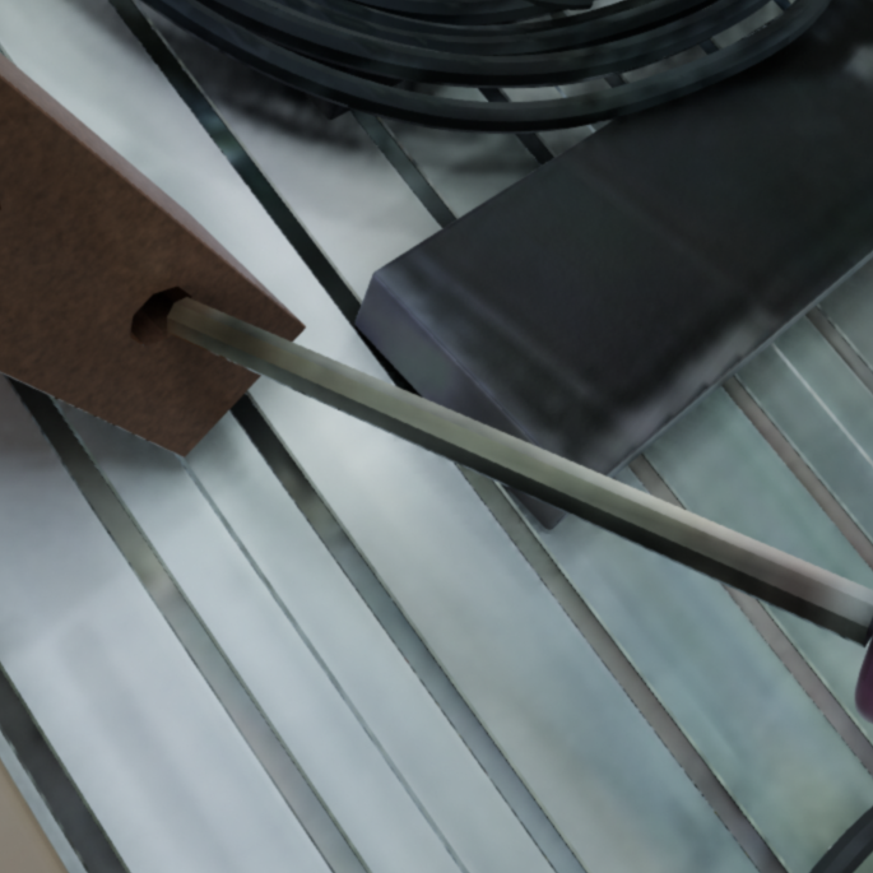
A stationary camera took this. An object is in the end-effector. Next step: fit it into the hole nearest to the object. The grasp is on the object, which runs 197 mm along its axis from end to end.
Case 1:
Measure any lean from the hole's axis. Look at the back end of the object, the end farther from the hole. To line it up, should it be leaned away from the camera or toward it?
Away

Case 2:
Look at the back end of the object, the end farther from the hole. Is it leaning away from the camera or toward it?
Toward it

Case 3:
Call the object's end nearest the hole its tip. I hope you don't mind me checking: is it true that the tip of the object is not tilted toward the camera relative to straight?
Yes

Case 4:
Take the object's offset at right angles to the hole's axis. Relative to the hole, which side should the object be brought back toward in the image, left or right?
Left

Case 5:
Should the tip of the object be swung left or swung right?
It should be swung right.

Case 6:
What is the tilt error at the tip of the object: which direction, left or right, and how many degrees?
Left, 17°

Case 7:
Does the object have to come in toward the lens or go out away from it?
out

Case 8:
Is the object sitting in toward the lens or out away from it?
in
